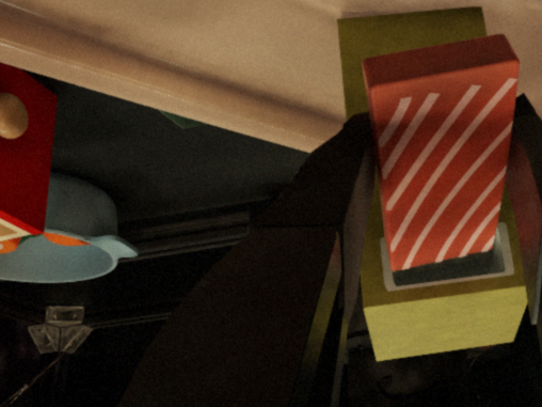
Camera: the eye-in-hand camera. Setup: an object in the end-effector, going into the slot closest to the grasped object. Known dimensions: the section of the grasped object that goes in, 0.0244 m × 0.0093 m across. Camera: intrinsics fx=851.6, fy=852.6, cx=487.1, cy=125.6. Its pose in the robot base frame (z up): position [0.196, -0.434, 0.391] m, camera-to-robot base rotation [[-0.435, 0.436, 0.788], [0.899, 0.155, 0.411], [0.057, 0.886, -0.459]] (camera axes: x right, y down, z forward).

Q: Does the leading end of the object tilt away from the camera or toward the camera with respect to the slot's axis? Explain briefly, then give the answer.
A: If it were straight, the object would be seen about 20° from end-on
It's seen about 22° from end-on
Its tail end leans 22 - 20 = 2° away from the camera, so its leading end points toward the camera
=> Toward
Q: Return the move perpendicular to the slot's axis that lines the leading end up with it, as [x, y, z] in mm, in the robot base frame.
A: [-0.7, 1.8, 1.7]
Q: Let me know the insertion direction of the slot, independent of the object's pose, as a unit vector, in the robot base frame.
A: [0.92, 0.38, 0.00]
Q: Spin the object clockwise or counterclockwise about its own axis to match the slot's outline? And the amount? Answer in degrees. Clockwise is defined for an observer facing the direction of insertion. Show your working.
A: Across its leading end, its midline runs from (388, 256) to (488, 234)
Matched to the slot, that would run from (387, 251) to (489, 238)
So it's rolled about 6° counterclockwise
=> Clockwise, 6°
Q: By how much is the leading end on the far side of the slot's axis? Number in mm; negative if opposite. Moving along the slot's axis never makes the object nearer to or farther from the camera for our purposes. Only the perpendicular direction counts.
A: 1.5
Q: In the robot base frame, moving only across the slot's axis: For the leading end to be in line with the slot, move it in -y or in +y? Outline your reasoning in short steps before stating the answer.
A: Move right ≈ 2.1 mm, along [-0.38, 0.92, 0.07]
Move away from the camera ≈ -1.5 mm, along [-0.03, 0.07, -1.00]
y: 2.1 × 0.92 + -1.5 × 0.07 = 1.8 mm
=> +y
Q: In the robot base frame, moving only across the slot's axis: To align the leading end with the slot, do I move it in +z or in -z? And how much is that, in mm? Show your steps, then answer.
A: Move right ≈ 2.1 mm, along [-0.38, 0.92, 0.07]
Move away from the camera ≈ -1.5 mm, along [-0.03, 0.07, -1.00]
z: 2.1 × 0.07 + -1.5 × -1.0 = 1.6 mm
=> +z, 1.6 mm
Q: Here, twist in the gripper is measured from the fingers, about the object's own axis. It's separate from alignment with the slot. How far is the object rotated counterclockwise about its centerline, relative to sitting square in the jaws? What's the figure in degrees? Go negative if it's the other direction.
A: 12
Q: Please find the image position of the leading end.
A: (438, 245)
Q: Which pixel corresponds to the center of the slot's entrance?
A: (446, 256)
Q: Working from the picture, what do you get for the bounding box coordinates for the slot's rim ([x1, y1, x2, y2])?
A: [388, 226, 505, 286]
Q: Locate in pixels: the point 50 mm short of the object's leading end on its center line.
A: (439, 144)
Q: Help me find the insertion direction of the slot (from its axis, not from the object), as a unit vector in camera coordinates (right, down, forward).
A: [-0.06, 0.46, 0.88]
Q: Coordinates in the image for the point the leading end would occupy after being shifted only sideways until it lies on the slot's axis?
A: (447, 251)
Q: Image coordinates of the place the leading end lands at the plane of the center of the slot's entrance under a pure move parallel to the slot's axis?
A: (438, 249)
